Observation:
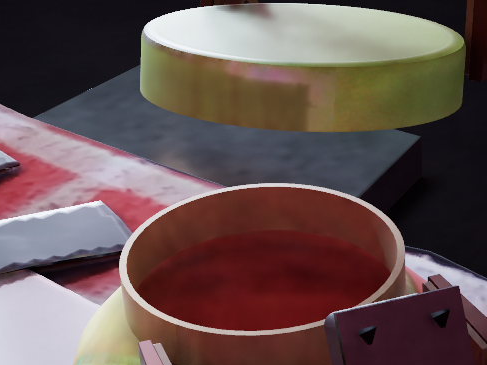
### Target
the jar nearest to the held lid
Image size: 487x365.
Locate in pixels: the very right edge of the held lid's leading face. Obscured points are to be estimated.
(460, 97)
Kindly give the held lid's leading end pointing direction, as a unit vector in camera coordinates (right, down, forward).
[-0.02, 0.95, 0.31]
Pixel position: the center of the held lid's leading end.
(300, 91)
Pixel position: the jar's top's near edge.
(264, 335)
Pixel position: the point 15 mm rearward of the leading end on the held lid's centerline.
(302, 35)
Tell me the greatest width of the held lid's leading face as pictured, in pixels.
321 px
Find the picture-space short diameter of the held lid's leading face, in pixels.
72 px
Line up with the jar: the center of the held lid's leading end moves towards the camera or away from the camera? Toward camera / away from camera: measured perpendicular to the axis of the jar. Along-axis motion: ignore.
Towards
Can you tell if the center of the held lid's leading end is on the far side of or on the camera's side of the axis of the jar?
Far side
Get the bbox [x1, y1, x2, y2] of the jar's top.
[119, 182, 405, 335]
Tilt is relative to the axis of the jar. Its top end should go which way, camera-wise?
Toward the camera.
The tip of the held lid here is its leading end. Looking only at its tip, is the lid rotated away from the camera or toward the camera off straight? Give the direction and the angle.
Toward the camera, 13°
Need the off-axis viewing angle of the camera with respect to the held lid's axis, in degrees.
77 degrees
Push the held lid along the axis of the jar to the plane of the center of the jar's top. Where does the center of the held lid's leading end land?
(308, 236)
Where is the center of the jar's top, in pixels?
(260, 253)
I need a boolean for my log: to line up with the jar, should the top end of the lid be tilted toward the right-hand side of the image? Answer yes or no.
no
